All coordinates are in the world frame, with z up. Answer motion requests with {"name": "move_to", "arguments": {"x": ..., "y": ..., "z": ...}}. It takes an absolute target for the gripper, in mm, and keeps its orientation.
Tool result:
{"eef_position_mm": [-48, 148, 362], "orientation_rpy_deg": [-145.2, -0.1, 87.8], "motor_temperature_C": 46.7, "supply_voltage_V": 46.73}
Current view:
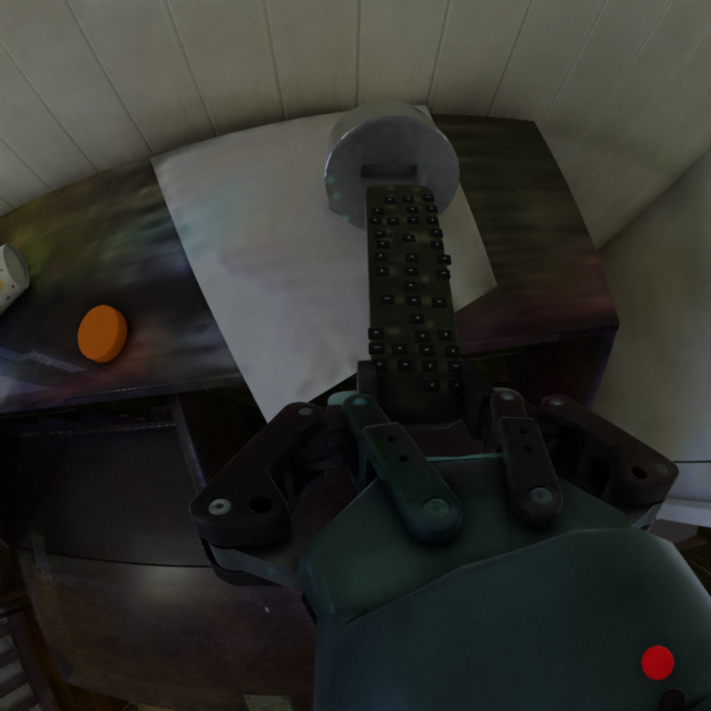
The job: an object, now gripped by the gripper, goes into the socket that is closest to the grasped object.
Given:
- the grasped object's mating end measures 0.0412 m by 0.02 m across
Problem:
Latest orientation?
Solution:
[-145.2, -0.1, 87.8]
